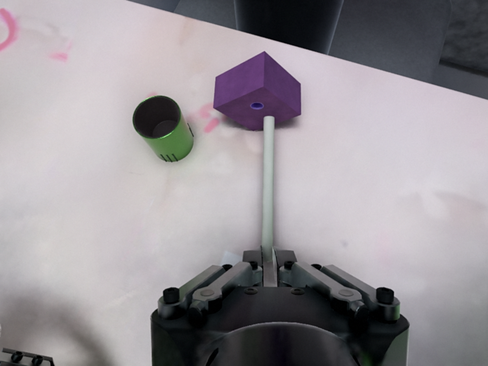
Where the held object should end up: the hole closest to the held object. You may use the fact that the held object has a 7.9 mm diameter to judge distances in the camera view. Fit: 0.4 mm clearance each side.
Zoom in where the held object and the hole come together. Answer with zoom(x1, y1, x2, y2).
zoom(220, 80, 320, 180)
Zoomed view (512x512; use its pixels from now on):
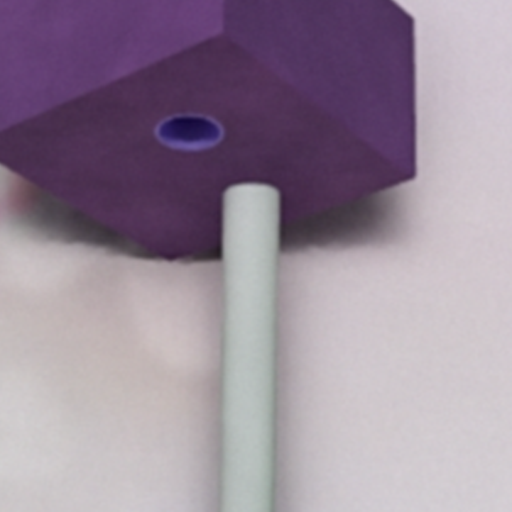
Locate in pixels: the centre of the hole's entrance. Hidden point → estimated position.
[189, 132]
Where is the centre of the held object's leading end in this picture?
[251, 191]
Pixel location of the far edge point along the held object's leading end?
[250, 199]
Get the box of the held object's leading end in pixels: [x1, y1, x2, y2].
[223, 182, 279, 199]
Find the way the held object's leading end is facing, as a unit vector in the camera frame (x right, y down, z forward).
[0.02, -0.99, 0.10]
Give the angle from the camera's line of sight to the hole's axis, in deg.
59
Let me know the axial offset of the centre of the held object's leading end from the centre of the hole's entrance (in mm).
5.1
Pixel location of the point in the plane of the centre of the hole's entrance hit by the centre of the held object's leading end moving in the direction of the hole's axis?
[252, 159]
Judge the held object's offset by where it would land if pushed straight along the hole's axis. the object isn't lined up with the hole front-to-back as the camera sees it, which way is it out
back, away from the camera
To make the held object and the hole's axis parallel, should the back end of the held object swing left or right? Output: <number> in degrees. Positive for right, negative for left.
-1
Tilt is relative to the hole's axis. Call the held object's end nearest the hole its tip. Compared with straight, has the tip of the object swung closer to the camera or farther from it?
closer
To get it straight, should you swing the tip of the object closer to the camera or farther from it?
farther
